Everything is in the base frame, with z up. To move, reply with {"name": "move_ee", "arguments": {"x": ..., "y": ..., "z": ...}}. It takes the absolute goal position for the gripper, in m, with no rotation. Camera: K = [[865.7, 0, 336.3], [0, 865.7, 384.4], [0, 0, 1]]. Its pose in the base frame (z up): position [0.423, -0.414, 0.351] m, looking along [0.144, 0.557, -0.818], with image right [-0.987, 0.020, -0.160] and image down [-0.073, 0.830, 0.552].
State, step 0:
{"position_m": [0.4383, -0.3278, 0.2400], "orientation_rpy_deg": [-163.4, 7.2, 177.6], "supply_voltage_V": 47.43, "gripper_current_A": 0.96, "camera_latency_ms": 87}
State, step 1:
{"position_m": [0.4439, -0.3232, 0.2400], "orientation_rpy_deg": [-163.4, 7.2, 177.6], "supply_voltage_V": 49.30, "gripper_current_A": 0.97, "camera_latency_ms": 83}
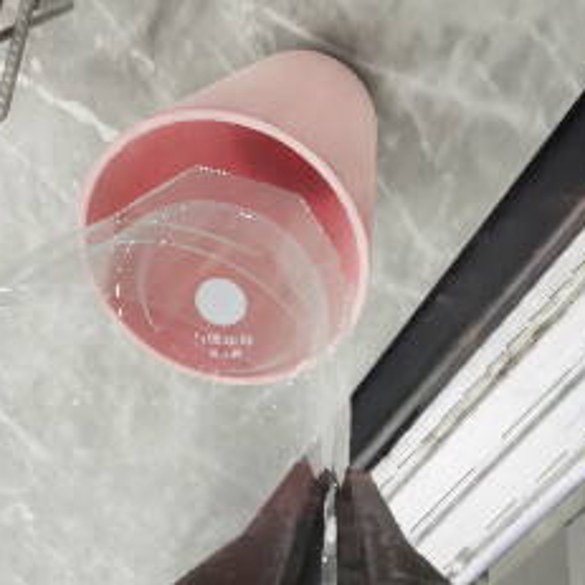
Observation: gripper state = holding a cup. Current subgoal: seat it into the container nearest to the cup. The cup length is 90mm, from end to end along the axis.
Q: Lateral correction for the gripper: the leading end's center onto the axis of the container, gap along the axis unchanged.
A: {"name": "move_ee", "arguments": {"x": 0.4551, "y": -0.3163, "z": 0.2400}}
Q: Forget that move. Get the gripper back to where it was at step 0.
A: {"name": "move_ee", "arguments": {"x": 0.4383, "y": -0.3278, "z": 0.2400}}
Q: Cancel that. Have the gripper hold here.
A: {"name": "move_ee", "arguments": {"x": 0.4439, "y": -0.3232, "z": 0.2400}}
